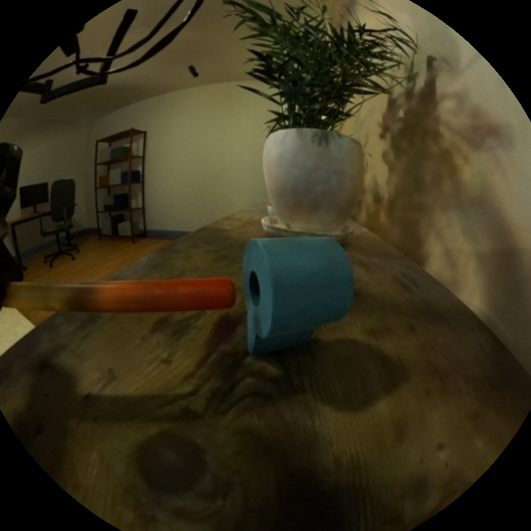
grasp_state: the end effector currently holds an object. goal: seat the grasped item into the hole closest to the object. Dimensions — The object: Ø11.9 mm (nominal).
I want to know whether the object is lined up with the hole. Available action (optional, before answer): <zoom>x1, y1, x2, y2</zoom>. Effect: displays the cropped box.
<zoom>130, 190, 320, 380</zoom>
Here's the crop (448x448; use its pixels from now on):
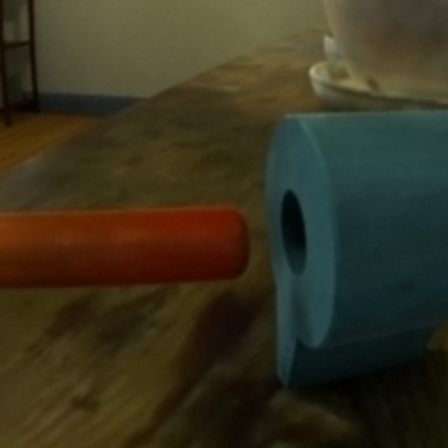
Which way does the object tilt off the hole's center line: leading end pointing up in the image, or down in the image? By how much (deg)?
Down, 2 deg
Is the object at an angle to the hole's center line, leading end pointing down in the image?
Yes
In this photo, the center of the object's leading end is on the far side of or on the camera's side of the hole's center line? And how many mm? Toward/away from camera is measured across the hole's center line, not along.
Far side, 3 mm
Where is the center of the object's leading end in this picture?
(246, 241)
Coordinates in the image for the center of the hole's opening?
(292, 233)
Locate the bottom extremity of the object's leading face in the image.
(248, 276)
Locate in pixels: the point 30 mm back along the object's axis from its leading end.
(61, 250)
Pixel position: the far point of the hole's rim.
(281, 234)
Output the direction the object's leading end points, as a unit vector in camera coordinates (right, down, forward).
[0.94, -0.03, 0.34]
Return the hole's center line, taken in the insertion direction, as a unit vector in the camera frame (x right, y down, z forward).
[0.94, -0.07, 0.33]
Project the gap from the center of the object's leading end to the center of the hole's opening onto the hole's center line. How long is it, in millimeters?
7 mm
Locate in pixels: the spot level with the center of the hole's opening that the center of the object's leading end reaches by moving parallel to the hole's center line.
(288, 237)
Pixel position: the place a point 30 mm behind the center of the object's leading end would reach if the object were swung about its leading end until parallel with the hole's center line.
(62, 258)
